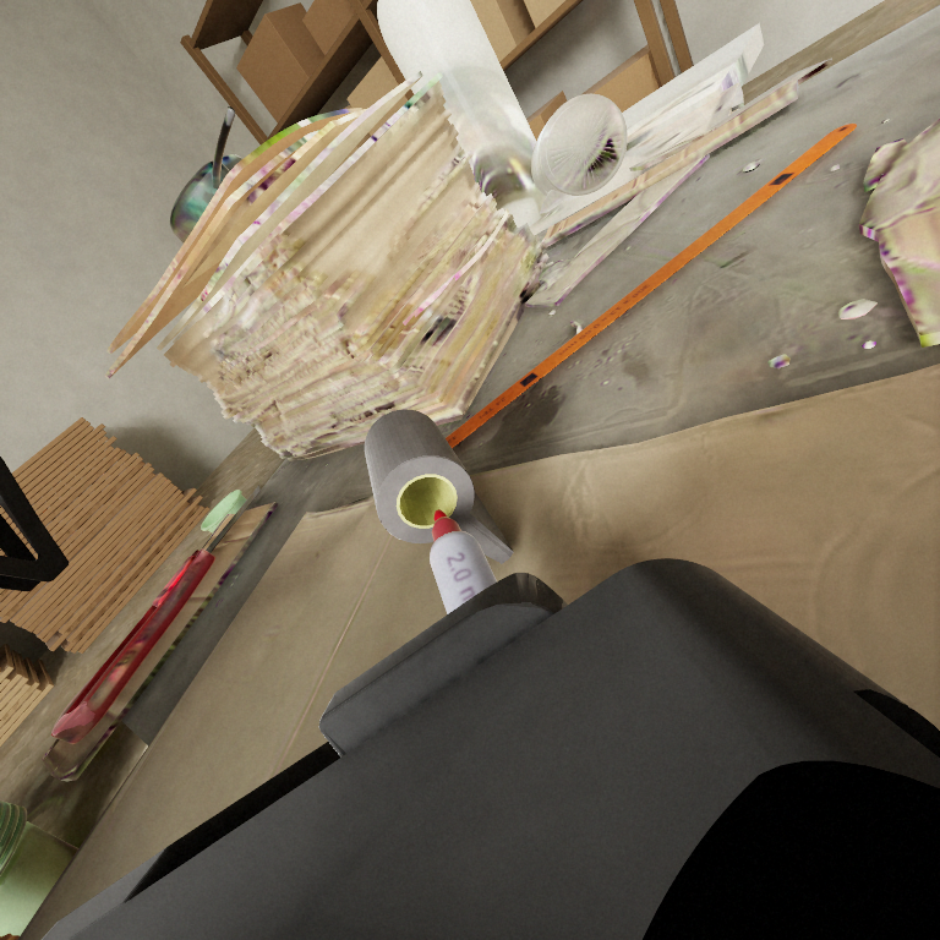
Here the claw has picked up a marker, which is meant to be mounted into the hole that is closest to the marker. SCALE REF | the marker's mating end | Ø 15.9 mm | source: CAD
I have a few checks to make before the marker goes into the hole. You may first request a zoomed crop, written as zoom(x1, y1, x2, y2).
zoom(370, 440, 560, 630)
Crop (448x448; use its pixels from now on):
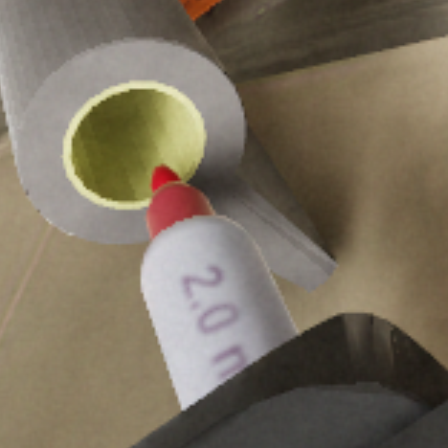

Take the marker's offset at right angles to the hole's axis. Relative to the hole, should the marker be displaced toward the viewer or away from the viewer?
Toward the viewer

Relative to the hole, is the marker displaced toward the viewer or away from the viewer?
Away from the viewer

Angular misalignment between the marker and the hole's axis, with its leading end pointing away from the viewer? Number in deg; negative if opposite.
-12
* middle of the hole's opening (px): (135, 147)
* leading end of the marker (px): (160, 169)
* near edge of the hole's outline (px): (112, 94)
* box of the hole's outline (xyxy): [71, 88, 197, 202]
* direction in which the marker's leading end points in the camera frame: [-0.32, -0.59, 0.74]

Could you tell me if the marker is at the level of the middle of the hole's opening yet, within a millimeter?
yes
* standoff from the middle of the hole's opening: 0.3 mm
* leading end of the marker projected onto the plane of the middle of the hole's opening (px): (159, 168)
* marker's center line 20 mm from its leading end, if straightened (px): (194, 246)
